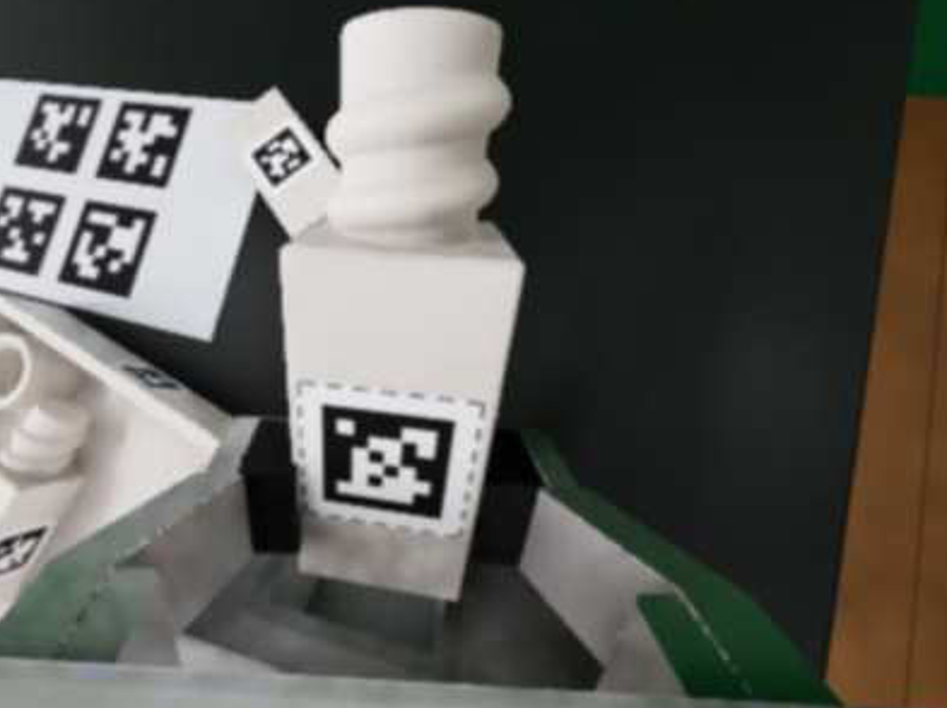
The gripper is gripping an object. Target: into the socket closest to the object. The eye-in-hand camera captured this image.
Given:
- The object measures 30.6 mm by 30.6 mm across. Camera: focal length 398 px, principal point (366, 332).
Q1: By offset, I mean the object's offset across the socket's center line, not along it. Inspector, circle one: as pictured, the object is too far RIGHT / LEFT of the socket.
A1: Right
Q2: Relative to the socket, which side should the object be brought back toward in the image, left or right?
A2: Left
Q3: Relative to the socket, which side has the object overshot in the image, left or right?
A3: Right
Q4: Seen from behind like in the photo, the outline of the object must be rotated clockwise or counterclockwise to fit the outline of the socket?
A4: clockwise
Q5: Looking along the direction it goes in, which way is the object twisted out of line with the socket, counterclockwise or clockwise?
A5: It's twisted 5° counterclockwise out of line.
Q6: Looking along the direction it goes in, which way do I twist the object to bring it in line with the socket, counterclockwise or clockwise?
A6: Twist it 5° clockwise.
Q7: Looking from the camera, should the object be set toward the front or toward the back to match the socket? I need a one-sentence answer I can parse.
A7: It should be set toward the front.
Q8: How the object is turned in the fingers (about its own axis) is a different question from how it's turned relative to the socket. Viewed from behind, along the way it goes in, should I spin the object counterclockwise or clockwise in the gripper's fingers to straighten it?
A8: counterclockwise
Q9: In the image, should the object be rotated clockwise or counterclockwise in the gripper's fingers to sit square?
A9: counterclockwise
